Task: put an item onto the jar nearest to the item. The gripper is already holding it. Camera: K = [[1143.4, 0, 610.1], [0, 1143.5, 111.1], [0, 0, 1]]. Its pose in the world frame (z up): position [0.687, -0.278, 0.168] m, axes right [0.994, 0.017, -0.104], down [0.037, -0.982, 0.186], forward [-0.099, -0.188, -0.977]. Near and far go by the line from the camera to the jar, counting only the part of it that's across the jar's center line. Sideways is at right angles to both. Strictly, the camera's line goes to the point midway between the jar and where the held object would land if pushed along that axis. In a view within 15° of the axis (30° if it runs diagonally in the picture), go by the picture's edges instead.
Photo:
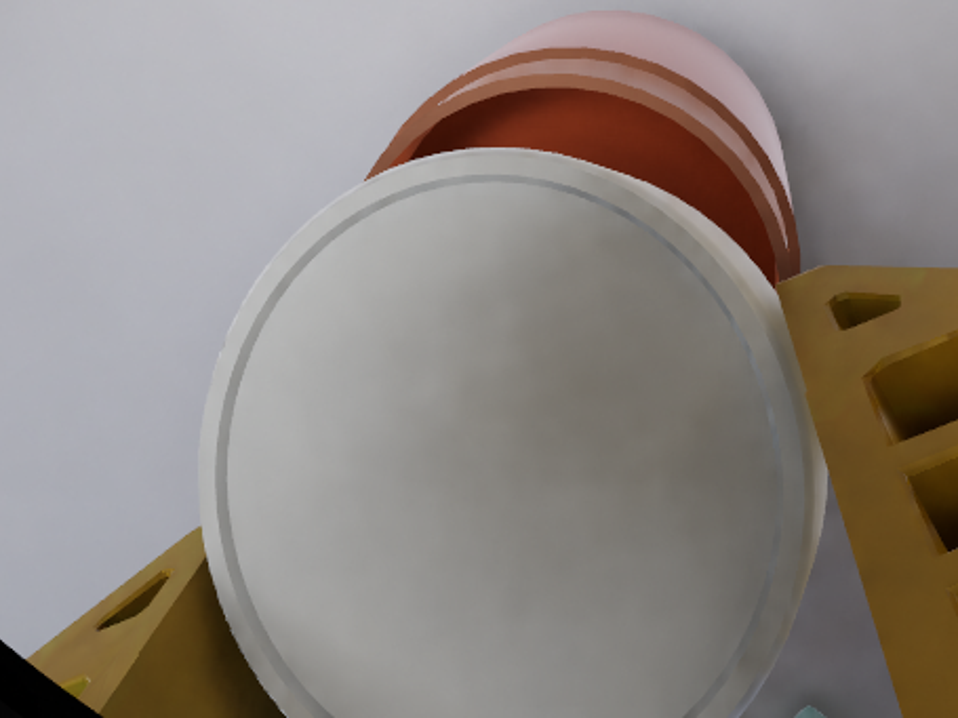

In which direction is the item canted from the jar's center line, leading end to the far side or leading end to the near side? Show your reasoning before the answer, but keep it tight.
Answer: Leading end at (537, 447)
10 mm back along its center line: (501, 464)
If it were straight, that would be at (518, 501)
The difference has a component of 24.9 px to the near side
At about 10.48 px/mm, that's 24.9 / 10.48 = 2.4 mm
Its back end leans asin(2.4 / 10) = 14° that way, so its leading end points to the far side
Final answer: Far side
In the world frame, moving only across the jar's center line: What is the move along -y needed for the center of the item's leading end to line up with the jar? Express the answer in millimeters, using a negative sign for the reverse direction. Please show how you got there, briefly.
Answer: Move right ≈ -3.1 mm, along [0.94, -0.33, 0.00]
Move to the far side ≈ -9.2 mm, along [-0.33, -0.94, 0.00]
y: -3.1 × -0.33 + -9.2 × -0.94 = 9.7 mm
Final answer: -9.7
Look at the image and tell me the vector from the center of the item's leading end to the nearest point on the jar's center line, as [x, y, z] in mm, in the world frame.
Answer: [0.1, 9.7, 0.0]
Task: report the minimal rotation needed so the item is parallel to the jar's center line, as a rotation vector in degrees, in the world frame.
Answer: [18, 9, 0]
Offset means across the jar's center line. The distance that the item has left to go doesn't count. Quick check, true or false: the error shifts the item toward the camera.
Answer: False
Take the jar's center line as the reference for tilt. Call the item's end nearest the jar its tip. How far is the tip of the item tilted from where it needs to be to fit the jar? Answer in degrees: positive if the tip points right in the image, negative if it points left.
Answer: +15°
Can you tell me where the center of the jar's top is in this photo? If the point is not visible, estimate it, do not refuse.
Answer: (560, 302)
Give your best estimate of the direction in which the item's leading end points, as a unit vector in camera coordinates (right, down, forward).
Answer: [0.25, 0.13, 0.96]
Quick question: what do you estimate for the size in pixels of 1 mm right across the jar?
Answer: 9.6
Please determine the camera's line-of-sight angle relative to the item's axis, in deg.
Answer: 20
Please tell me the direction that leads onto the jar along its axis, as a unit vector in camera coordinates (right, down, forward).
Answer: [0.10, -0.19, 0.98]
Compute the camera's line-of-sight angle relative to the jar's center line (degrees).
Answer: 22
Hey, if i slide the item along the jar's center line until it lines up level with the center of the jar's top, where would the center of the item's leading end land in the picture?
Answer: (558, 388)
